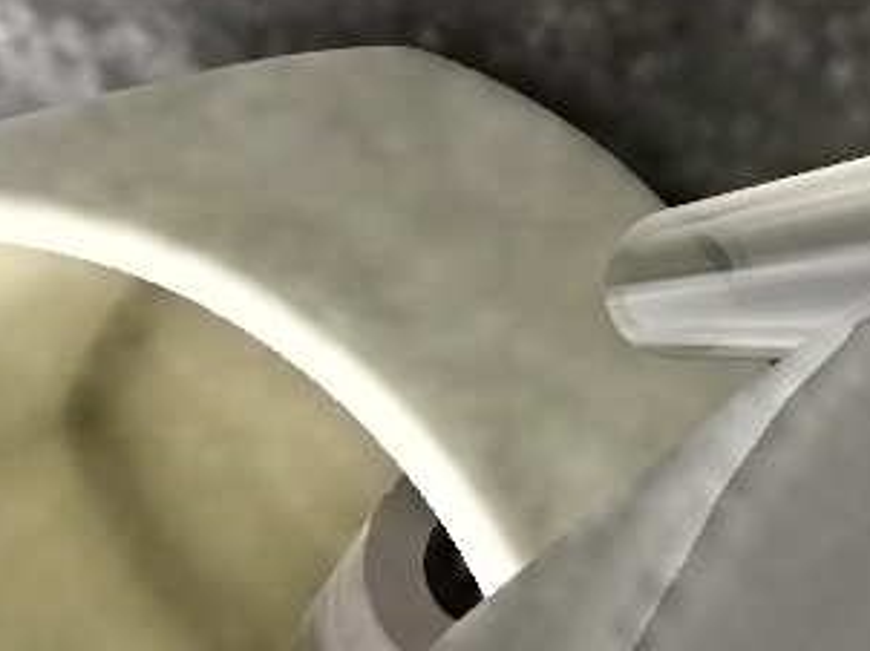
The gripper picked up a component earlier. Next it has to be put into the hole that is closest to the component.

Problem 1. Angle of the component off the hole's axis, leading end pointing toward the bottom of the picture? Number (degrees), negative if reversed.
-18.4
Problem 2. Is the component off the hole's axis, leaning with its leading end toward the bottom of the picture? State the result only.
no
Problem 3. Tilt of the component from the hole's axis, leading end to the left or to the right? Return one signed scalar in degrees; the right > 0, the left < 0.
3.2
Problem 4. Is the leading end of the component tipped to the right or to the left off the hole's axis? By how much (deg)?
right, 3.2 deg
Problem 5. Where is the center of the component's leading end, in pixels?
(678, 283)
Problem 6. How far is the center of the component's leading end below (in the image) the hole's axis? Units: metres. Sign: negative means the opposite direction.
-0.0005
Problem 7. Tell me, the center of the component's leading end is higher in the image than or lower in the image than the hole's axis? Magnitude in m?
higher, 0.0005 m
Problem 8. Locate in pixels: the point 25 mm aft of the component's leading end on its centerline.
(741, 275)
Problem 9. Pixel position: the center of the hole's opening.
(490, 561)
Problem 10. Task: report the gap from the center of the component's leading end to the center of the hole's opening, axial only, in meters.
0.0695 m
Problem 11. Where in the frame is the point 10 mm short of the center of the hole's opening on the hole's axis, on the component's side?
(516, 529)
